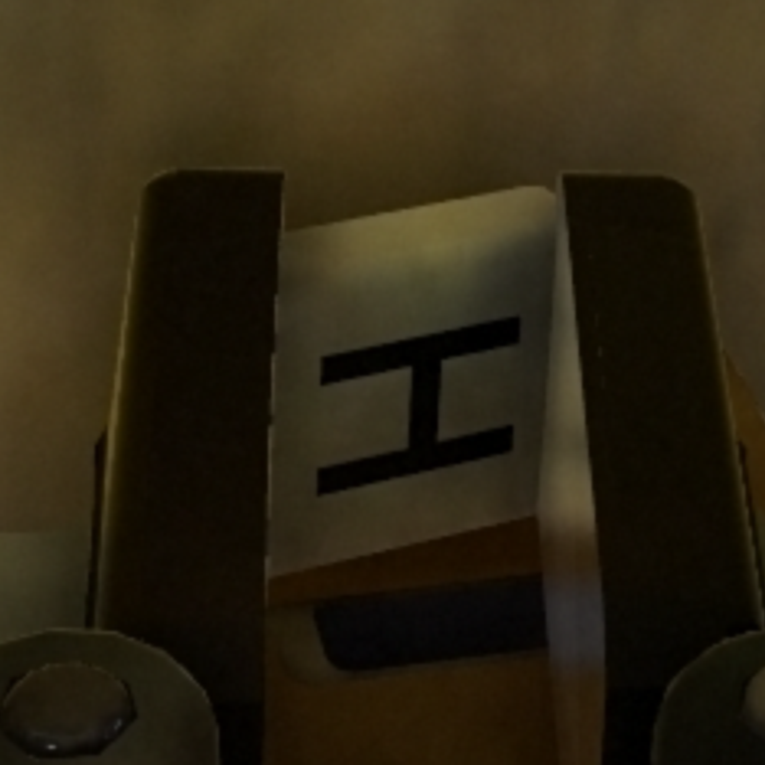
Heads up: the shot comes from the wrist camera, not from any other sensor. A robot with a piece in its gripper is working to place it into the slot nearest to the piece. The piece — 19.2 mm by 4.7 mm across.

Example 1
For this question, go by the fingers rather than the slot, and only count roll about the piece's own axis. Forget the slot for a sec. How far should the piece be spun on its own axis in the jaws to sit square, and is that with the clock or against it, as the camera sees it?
21 degrees with the clock
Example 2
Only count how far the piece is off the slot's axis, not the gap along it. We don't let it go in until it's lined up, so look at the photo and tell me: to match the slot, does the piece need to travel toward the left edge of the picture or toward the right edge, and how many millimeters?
Toward the right edge, 6.4 mm
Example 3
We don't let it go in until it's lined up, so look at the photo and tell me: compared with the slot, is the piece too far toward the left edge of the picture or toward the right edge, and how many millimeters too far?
Toward the left edge, 6.4 mm
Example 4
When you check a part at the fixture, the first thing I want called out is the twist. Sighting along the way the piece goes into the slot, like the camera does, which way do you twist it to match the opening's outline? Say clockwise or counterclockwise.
clockwise
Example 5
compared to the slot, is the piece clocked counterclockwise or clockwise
counterclockwise
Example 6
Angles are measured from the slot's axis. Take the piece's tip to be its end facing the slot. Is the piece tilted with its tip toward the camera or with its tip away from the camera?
It's tilted 4° with its tip away from the camera.
